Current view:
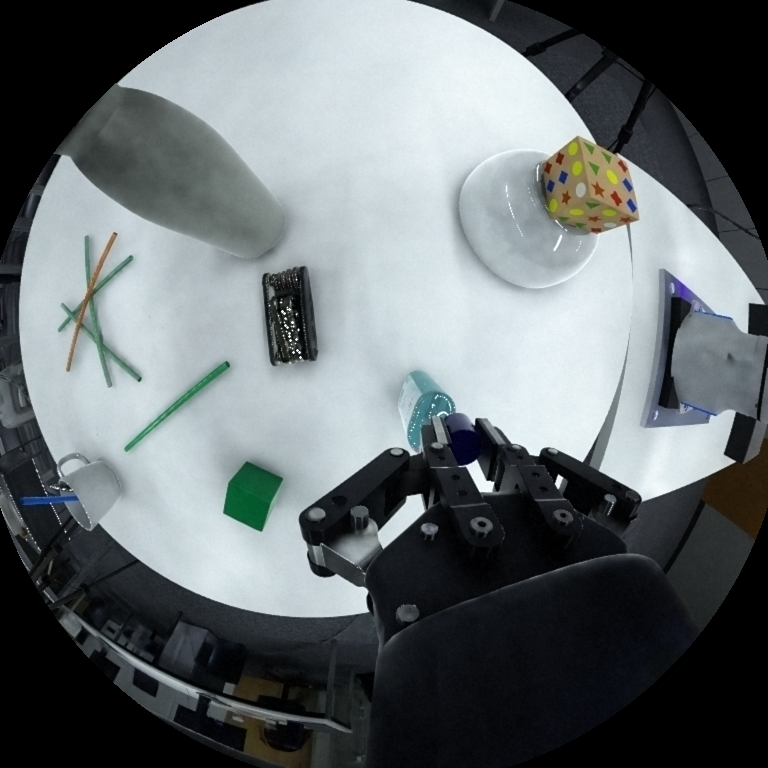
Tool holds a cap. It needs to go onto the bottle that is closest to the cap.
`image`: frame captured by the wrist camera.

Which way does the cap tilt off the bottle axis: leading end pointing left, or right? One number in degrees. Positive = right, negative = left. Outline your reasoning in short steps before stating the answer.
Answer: Leading end at (455, 428)
20 mm back along its center line: (461, 443)
If it were straight, that would be at (465, 441)
The difference has a component of 4.0 px left
At about 1.66 px/mm, that's 4.0 / 1.66 = 2.4 mm
Its tail end leans asin(2.4 / 20) = 7° that way, so its leading end points right
Answer: +7
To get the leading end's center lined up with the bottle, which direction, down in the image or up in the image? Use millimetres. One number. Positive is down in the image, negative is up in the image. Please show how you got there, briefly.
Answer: Leading end at (455, 428), bottle at (432, 426)
Gap along the axis ≈ 20.3 mm
Pushed straight on, it lands at (448, 417)
Its miss has a component of 8.2 px up in the image
Scale that way ≈ 1.34 px/mm
Offset = 8.2 / 1.34 = 6.1 mm
Answer: +6.1
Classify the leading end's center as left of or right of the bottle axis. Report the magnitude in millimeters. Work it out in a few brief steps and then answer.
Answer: Leading end at (455, 428), bottle at (432, 426)
Gap along the axis ≈ 20.3 mm
Pushed straight on, it lands at (448, 417)
Its miss has a component of 14.9 px right
Scale that way ≈ 1.38 px/mm
Offset = 14.9 / 1.38 = 10.8 mm
Answer: right, 10.8 mm
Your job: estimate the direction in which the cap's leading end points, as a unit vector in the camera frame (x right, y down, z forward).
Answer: [0.09, -0.27, 0.96]
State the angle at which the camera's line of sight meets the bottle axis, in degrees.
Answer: 25°
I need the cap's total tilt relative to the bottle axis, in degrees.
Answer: 8°
